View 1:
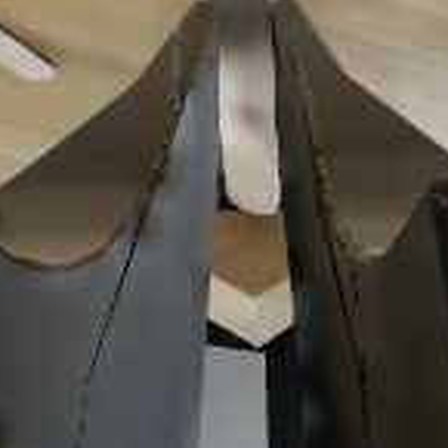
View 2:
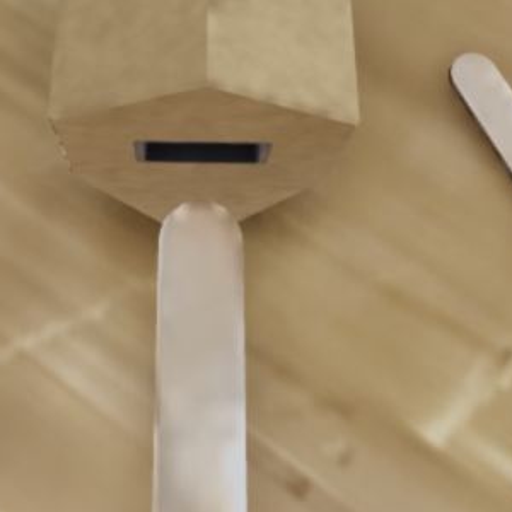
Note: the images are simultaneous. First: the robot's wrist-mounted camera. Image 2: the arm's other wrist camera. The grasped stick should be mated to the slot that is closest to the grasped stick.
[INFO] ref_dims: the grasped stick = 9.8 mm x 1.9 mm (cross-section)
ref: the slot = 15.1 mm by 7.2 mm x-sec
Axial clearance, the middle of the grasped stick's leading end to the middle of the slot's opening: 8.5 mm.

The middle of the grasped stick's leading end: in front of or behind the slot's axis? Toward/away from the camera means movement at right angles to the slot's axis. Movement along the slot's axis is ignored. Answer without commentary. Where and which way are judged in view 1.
in front
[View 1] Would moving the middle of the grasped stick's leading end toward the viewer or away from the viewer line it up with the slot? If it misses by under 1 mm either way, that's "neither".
away
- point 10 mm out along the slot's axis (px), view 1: (252, 169)
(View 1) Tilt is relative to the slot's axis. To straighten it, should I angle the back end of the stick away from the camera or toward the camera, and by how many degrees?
Toward the camera, 3 degrees
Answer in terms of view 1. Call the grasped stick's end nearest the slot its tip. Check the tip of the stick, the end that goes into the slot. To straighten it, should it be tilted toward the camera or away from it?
Away from it
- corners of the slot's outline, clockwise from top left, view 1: (216, 174), (289, 171), (291, 206), (215, 209)
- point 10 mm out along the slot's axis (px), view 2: (201, 228)
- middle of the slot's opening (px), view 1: (253, 190)
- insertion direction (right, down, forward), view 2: [0.01, -0.93, 0.38]
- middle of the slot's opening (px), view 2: (202, 152)
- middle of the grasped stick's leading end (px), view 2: (201, 201)
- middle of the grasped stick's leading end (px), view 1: (253, 208)
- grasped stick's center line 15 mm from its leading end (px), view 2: (201, 335)
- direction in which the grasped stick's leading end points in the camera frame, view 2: [0.00, -0.94, 0.33]
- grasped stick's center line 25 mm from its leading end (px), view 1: (249, 145)
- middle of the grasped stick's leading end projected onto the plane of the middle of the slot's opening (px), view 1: (254, 225)
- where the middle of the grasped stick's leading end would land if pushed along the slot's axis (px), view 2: (202, 133)
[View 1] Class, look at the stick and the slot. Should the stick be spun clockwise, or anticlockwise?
anticlockwise
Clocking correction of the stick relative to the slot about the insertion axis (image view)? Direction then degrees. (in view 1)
CCW 20 deg
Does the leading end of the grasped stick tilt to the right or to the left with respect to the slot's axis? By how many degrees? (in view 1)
0°
